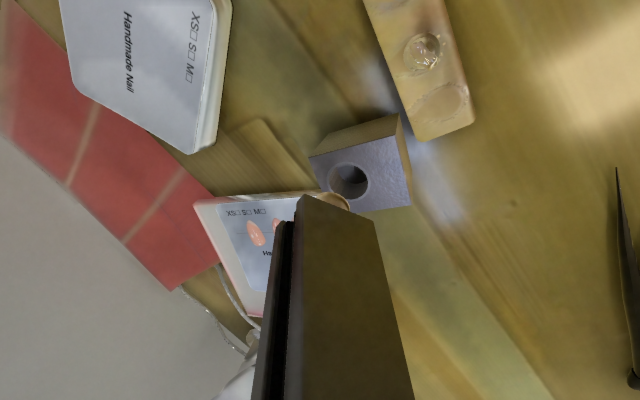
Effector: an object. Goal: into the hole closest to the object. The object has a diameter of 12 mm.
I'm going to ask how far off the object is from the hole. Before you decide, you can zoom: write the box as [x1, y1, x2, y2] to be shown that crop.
[270, 130, 400, 260]
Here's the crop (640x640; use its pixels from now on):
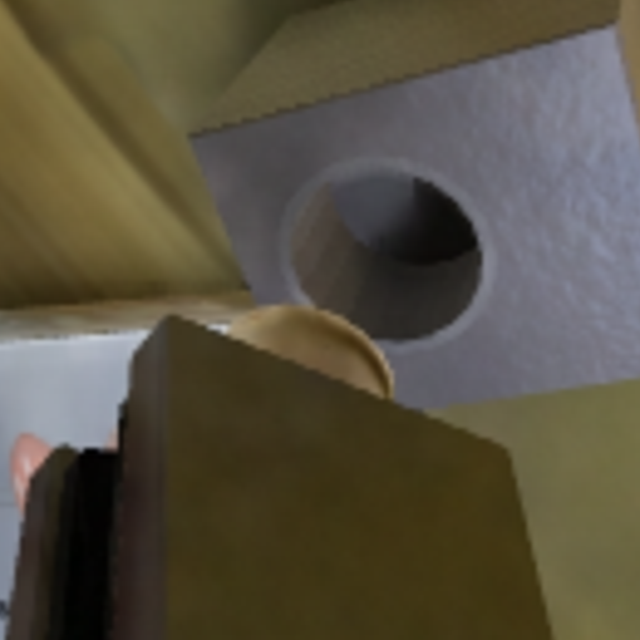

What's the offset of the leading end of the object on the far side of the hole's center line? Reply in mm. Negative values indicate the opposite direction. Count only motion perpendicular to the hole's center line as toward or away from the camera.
-1.9

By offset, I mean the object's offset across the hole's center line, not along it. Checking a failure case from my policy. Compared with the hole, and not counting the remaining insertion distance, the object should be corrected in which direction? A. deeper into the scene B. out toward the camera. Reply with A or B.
A

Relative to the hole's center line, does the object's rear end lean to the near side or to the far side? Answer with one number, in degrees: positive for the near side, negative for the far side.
-5

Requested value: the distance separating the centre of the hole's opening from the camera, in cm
10.0 cm

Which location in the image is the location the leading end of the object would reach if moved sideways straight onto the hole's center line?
(317, 412)

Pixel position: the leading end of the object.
(303, 380)

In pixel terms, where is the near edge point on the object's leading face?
(333, 312)

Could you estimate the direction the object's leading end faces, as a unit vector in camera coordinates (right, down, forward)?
[0.28, -0.59, 0.76]

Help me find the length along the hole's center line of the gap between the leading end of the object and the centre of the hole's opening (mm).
21.9

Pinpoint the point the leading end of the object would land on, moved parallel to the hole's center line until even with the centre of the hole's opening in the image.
(373, 230)

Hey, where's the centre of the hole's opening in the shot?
(384, 258)
